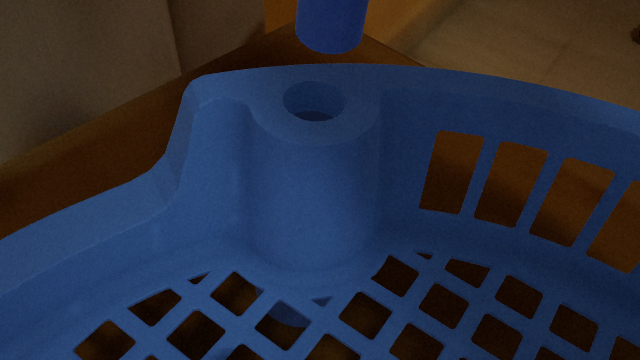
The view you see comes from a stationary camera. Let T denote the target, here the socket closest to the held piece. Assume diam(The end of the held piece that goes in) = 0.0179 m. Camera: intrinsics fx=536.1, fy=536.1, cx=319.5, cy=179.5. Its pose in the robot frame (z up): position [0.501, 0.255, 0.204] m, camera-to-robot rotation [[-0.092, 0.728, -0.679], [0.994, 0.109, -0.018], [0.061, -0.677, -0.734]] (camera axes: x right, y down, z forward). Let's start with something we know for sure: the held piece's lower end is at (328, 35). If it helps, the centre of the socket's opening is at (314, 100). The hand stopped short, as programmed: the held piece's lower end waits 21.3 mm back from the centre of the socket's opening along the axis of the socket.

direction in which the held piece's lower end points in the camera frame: [-0.10, 0.63, 0.77]
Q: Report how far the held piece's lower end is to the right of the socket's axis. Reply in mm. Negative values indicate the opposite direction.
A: 2.5
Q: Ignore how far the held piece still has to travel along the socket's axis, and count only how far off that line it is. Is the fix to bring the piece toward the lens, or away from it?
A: Toward the lens, 1.3 mm.
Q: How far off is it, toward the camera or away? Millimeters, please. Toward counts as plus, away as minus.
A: -1.3 mm
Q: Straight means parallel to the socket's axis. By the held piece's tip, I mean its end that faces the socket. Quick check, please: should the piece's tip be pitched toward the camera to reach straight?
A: Yes
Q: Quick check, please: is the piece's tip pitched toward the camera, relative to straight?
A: No
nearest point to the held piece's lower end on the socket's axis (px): (318, 37)
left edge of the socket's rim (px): (282, 97)
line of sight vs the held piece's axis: 54.7°
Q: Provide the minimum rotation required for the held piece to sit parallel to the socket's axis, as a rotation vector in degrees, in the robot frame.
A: [2, -3, 0]
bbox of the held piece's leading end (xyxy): [295, 16, 361, 56]
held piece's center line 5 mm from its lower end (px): (330, 19)
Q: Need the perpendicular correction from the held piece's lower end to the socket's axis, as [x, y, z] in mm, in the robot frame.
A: [1.4, -2.4, 0.0]
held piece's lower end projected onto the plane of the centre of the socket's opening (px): (323, 98)
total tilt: 4.0°
